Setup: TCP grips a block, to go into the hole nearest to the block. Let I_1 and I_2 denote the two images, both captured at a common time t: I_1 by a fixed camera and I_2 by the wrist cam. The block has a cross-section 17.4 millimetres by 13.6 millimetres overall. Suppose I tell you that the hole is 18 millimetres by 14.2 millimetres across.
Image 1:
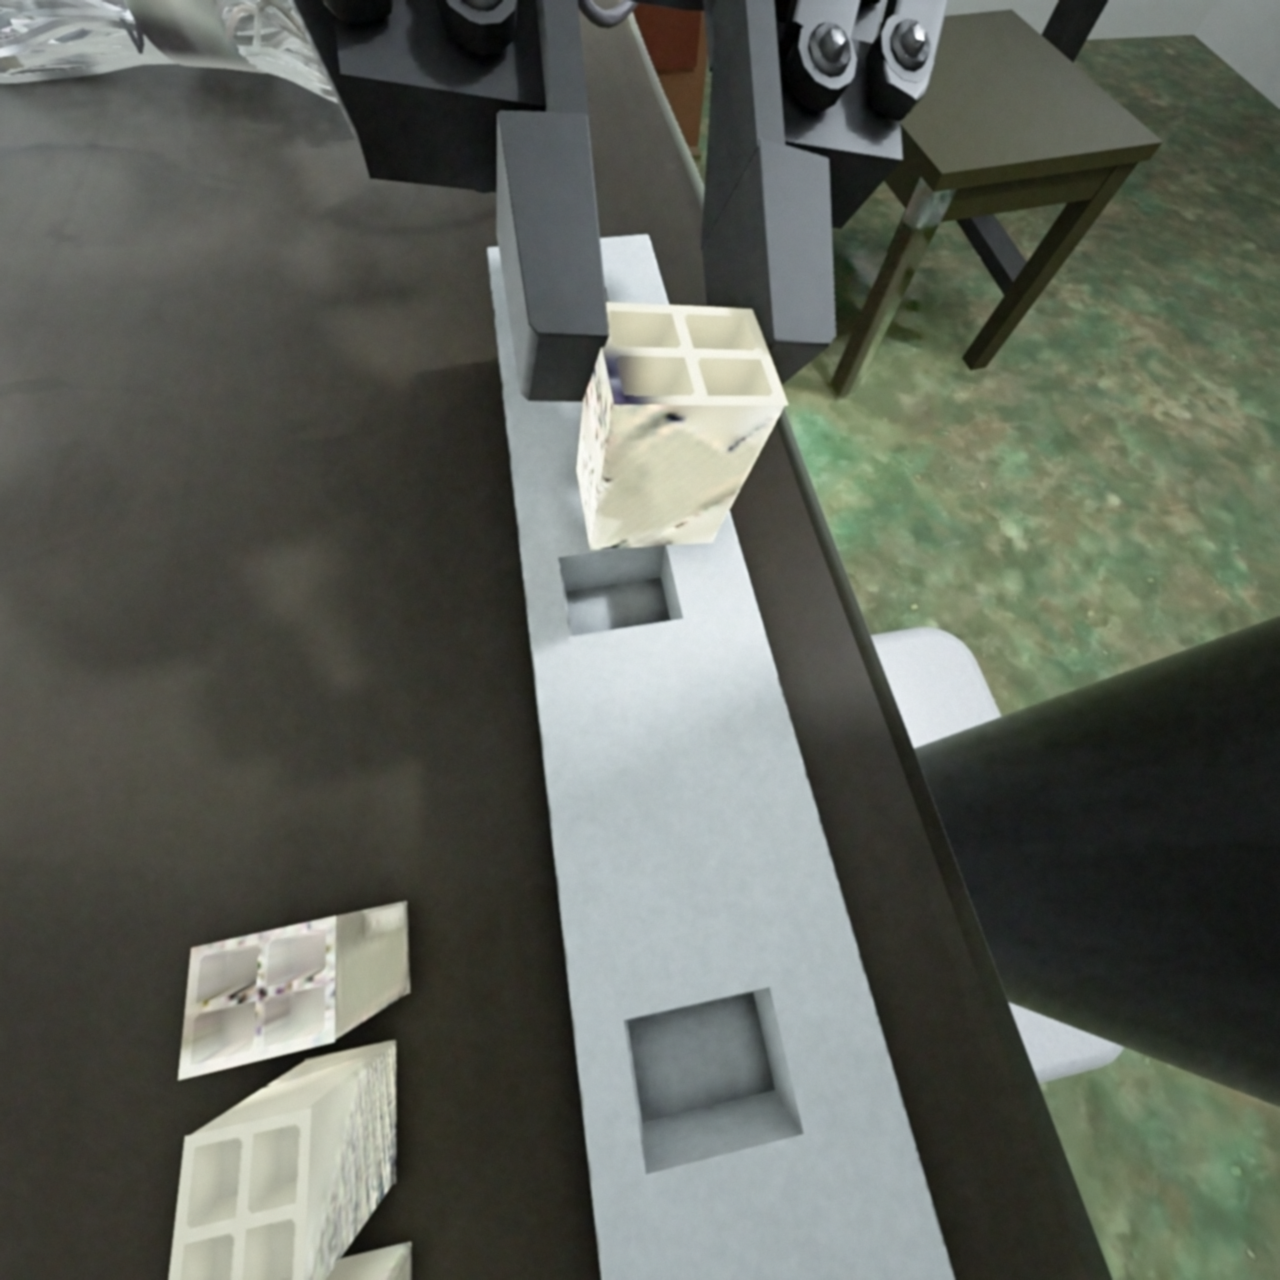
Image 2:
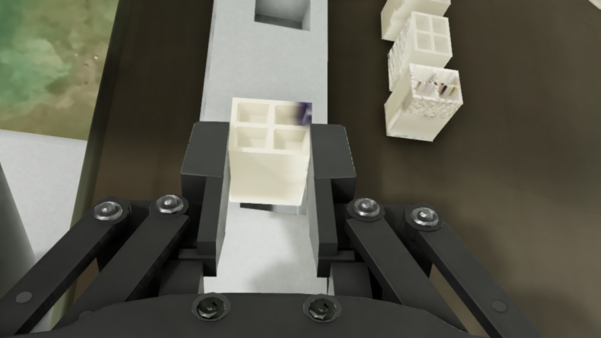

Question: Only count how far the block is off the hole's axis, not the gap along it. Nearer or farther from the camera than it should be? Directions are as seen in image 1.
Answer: farther

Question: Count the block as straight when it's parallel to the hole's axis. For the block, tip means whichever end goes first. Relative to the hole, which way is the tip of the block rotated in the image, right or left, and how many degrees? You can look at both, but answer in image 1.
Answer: Left, 8 degrees

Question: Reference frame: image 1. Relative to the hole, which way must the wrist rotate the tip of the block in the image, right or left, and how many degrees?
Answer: Right, 8 degrees

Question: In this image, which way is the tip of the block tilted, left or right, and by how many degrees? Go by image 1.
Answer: Left, 8 degrees

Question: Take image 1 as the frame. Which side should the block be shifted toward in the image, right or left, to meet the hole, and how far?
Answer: Left, 3 mm

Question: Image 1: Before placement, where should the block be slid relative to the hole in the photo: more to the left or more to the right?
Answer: It should be slid more to the left.

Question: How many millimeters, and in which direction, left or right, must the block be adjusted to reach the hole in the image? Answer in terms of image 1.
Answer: 3 mm, left
